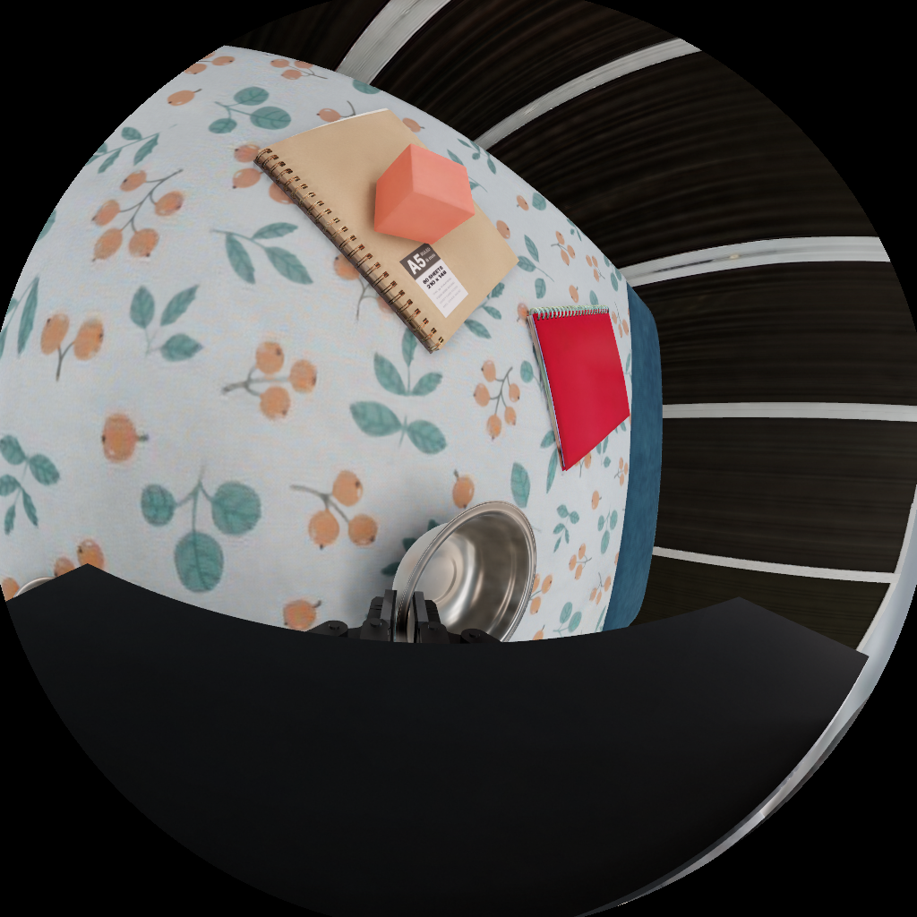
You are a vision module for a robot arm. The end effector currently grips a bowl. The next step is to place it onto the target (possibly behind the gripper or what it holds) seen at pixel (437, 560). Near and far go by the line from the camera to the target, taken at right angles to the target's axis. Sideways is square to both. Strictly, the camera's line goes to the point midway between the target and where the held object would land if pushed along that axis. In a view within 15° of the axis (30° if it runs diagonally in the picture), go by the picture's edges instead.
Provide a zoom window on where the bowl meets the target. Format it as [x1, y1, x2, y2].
[150, 310, 670, 830]
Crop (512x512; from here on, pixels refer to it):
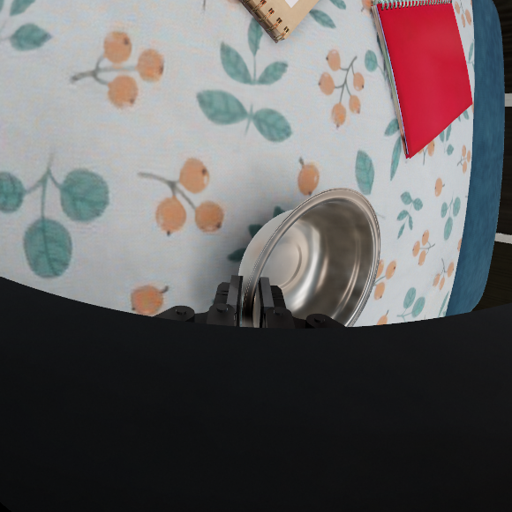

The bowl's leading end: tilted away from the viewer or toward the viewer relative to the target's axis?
toward

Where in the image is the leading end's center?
[280, 264]

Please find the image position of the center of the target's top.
[282, 247]

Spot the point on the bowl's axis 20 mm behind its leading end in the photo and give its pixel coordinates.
[299, 273]

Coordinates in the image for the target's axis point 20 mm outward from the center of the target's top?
[299, 254]

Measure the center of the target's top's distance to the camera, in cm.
24.9 cm

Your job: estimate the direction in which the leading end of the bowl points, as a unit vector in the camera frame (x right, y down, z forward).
[-0.71, -0.08, 0.70]

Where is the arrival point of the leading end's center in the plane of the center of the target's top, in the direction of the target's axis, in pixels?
[275, 261]

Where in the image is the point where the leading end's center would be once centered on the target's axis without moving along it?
[287, 249]

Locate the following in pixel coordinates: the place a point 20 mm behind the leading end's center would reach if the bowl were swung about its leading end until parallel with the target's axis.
[297, 273]

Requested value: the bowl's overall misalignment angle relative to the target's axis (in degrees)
6
